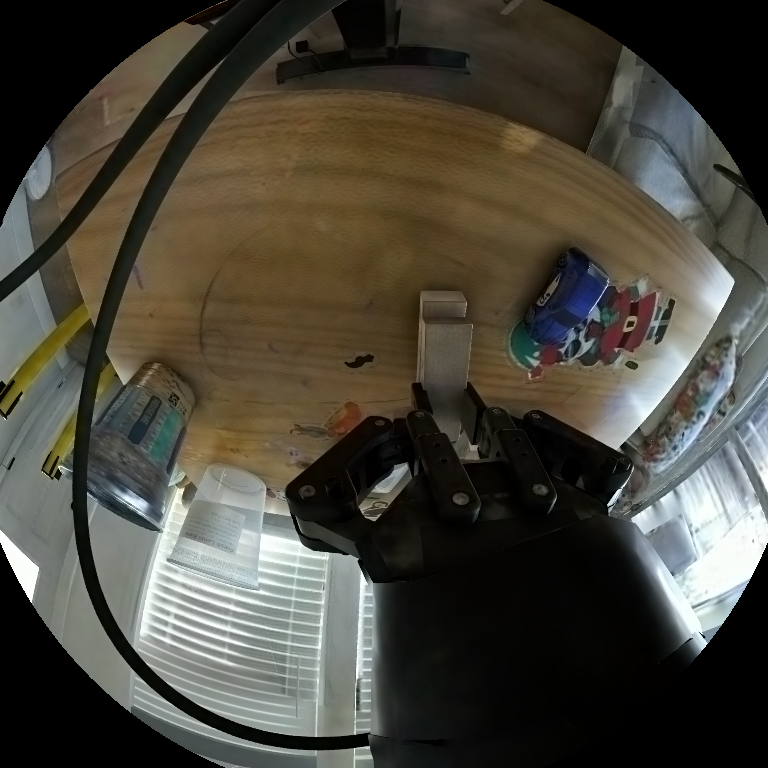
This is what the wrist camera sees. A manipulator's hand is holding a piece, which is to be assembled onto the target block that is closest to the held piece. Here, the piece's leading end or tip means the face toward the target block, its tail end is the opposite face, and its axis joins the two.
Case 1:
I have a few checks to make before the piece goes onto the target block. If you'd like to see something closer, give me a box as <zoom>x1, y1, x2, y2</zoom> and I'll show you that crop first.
<zoom>380, 270, 580, 470</zoom>
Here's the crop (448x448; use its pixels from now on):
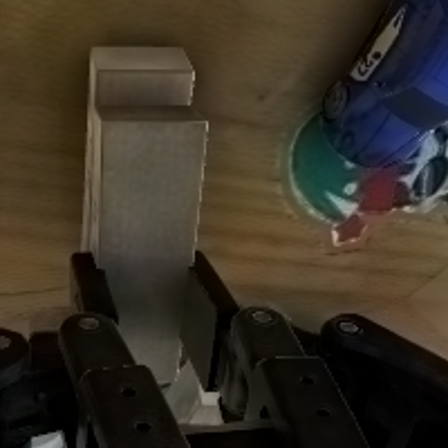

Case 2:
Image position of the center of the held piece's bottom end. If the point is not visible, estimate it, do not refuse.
(135, 241)

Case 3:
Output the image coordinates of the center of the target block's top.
(134, 192)

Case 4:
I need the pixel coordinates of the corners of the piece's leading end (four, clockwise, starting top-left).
(93, 104), (191, 104), (166, 351), (85, 355)

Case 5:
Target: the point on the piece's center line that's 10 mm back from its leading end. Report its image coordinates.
(142, 259)

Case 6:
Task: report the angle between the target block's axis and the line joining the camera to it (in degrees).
39.3

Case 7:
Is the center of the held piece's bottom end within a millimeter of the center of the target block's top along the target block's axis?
No

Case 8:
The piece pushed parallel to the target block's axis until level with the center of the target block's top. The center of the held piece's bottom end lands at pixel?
(129, 210)

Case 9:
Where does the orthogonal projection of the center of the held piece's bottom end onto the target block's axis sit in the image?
(141, 223)

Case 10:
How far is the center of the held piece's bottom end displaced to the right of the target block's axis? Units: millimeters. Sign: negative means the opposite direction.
-2.4

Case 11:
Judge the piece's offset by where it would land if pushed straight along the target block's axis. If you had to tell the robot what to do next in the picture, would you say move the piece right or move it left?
I'd say move it right.

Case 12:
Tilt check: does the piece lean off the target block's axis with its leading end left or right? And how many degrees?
5.2° left

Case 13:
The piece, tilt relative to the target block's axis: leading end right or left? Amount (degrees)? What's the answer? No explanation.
5.2° left

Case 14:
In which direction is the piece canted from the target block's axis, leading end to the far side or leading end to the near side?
Far side

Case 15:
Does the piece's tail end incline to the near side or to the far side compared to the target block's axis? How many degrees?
14.2° to the near side

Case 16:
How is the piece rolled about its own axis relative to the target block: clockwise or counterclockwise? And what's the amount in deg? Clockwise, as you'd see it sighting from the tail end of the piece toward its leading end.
0.4° clockwise

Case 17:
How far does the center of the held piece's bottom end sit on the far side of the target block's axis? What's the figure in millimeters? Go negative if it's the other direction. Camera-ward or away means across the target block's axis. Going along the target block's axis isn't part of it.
5.9

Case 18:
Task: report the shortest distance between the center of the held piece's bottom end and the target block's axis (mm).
6.4
